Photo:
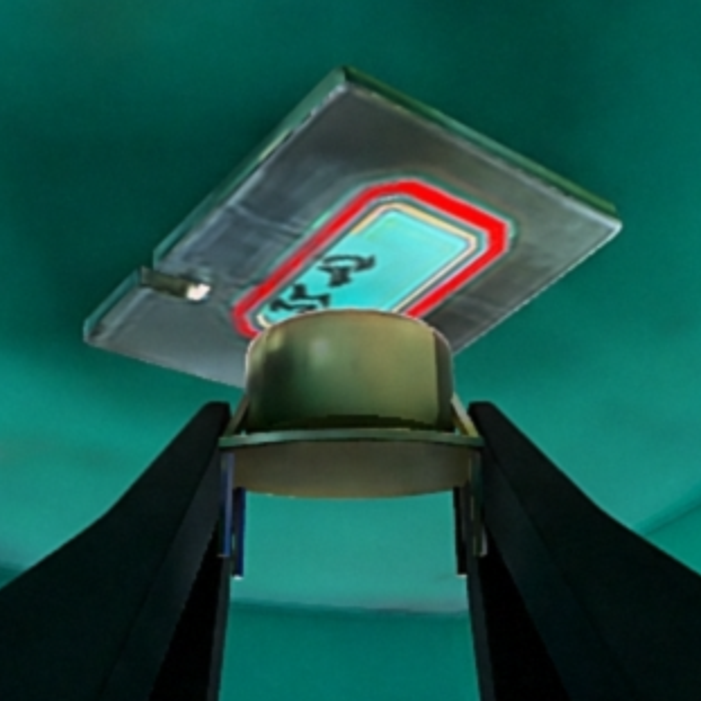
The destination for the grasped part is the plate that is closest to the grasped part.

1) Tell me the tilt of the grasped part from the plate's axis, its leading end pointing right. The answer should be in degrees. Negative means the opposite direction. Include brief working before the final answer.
Leading end at [349, 343]
20 mm back along its center line: [350, 493]
If it were straight, that would be at [371, 484]
The difference has a component of 22.5 px left
At about 8.44 px/mm, that's 22.5 / 8.44 = 2.7 mm
Its tail end leans asin(2.7 / 20) = 8° that way, so its leading end points right
Answer: 8
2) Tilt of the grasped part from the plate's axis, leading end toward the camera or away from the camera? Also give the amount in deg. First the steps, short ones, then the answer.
If it were straight, the grasped part would be seen about 58° from end-on
It's seen about 66° from end-on
Its tail end leans 66 - 58 = 8° away from the camera, so its leading end points toward the camera
Answer: 8 deg toward
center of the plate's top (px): [348, 291]
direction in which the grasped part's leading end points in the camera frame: [0.00, -0.80, 0.60]
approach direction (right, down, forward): [-0.12, -0.70, 0.71]
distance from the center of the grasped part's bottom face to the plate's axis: 1.0 mm
